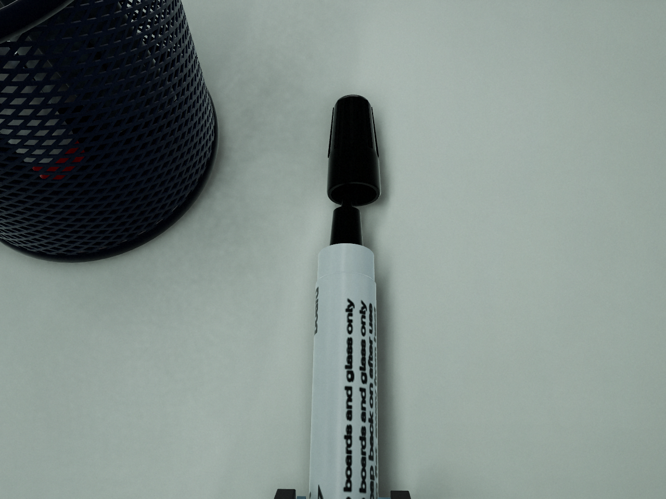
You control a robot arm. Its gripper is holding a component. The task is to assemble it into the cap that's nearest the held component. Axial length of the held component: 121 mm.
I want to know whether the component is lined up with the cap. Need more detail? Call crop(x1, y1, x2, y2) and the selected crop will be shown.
crop(250, 130, 410, 290)
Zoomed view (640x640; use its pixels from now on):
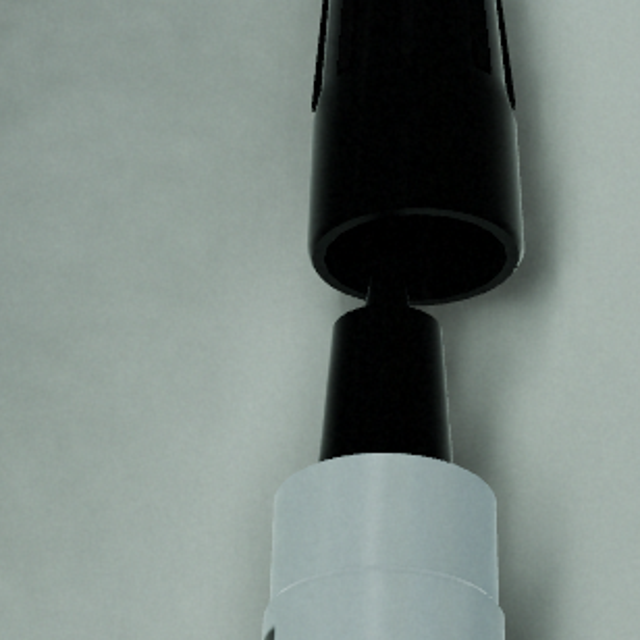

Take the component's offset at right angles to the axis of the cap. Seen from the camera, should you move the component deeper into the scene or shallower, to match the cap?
Deeper

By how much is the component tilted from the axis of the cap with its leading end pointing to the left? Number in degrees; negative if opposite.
-1

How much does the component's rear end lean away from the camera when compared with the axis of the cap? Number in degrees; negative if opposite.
-4

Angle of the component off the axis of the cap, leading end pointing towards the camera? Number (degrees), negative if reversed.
-4
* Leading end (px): (387, 261)
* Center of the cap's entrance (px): (415, 258)
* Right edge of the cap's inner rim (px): (506, 257)
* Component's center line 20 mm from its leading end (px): (385, 504)
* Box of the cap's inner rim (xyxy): [325, 214, 505, 300]
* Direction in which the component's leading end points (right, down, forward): [0.02, -0.89, 0.46]
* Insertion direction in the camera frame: [0.00, -0.91, 0.40]
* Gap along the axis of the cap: 1.5 mm
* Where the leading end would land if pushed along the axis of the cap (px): (387, 243)
